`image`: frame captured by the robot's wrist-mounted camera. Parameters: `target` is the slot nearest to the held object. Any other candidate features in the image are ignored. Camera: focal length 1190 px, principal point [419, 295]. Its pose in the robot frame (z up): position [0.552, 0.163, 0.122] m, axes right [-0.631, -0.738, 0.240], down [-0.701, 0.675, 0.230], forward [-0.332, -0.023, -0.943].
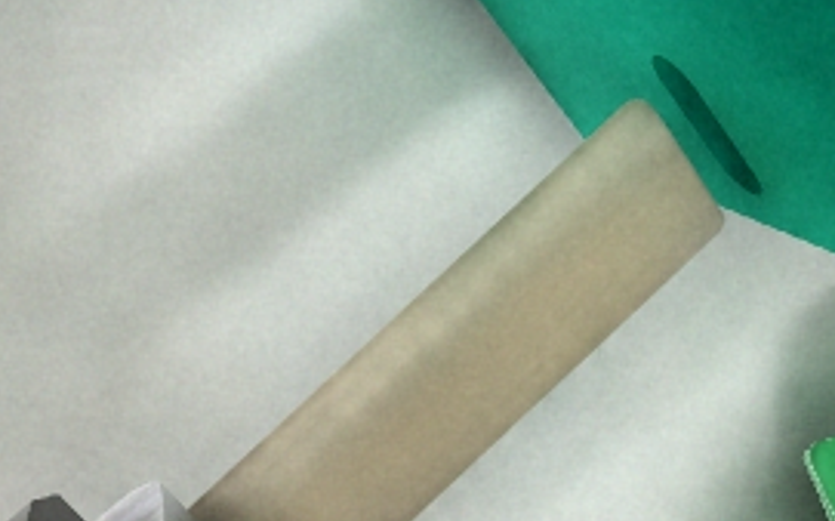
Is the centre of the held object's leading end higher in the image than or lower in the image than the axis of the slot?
Lower
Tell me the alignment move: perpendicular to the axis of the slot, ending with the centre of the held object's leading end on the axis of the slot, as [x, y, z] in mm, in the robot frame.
[2.0, 0.0, 3.2]
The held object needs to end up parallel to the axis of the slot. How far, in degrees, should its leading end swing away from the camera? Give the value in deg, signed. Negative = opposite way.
-6
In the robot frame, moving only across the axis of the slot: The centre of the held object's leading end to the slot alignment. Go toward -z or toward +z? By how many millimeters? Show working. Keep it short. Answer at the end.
Move toward the bottom of the picture ≈ -0.6 mm, along [-0.92, 0.00, 0.39]
Move further from the camera ≈ -3.8 mm, along [-0.39, 0.00, -0.92]
z: -0.6 × 0.39 + -3.8 × -0.92 = 3.3 mm
Final answer: +z, 3.3 mm
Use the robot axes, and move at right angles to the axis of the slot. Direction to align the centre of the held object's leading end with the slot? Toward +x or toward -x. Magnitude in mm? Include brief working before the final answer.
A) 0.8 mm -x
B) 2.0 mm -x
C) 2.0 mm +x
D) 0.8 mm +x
Move toward the bottom of the picture ≈ -0.6 mm, along [-0.92, 0.00, 0.39]
Move further from the camera ≈ -3.8 mm, along [-0.39, 0.00, -0.92]
x: -0.6 × -0.92 + -3.8 × -0.39 = 2.0 mm
Final answer: C
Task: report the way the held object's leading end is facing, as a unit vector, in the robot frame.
[-0.03, -0.99, -0.10]
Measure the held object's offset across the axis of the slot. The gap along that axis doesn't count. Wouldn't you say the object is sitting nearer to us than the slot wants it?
No
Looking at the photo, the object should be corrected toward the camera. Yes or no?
Yes
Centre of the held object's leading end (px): [683, 159]
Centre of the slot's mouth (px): [707, 127]
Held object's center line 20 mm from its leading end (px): [506, 326]
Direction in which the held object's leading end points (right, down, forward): [0.73, -0.68, 0.12]
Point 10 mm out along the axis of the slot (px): [613, 213]
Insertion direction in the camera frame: [0.74, -0.67, 0.02]
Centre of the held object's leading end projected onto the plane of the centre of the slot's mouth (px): [702, 142]
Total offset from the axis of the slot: 3.8 mm
